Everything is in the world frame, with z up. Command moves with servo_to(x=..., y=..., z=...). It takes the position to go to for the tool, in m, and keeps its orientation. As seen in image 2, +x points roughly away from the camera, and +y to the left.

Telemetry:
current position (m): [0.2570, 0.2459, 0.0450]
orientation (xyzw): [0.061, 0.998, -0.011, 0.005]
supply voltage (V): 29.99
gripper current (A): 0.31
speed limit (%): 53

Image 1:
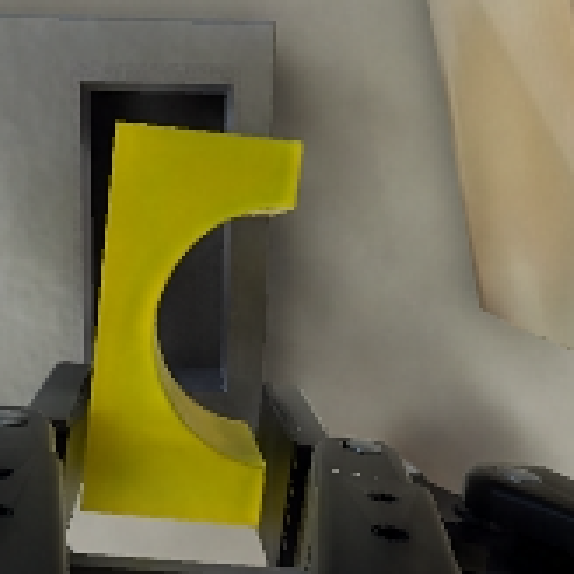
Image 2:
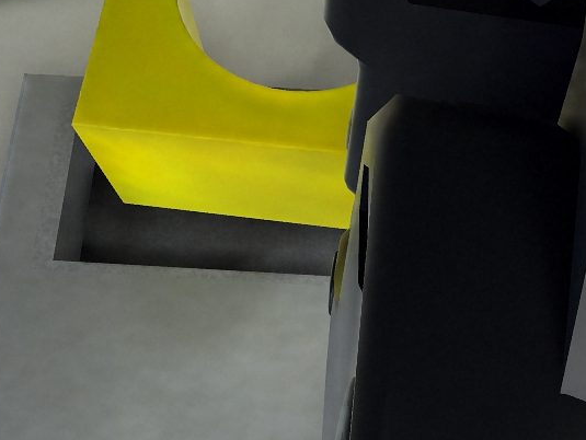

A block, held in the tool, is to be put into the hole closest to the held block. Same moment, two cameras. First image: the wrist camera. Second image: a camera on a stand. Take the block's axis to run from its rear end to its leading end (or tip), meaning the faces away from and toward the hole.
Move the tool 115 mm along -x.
servo_to(x=0.1420, y=0.2459, z=0.0450)

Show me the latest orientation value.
[0.061, 0.998, -0.011, 0.005]

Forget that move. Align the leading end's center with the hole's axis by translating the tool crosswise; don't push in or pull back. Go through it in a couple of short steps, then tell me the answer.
Now at [0.2570, 0.2459, 0.0450]
Move by [-0.0055, 0.0127, 0.0000]
x: 0.2570 - 0.0055 = 0.2515
y: 0.2459 + 0.0127 = 0.2586
z: 0.0450 + 0.0000 = 0.0450
Answer: servo_to(x=0.2515, y=0.2586, z=0.0450)
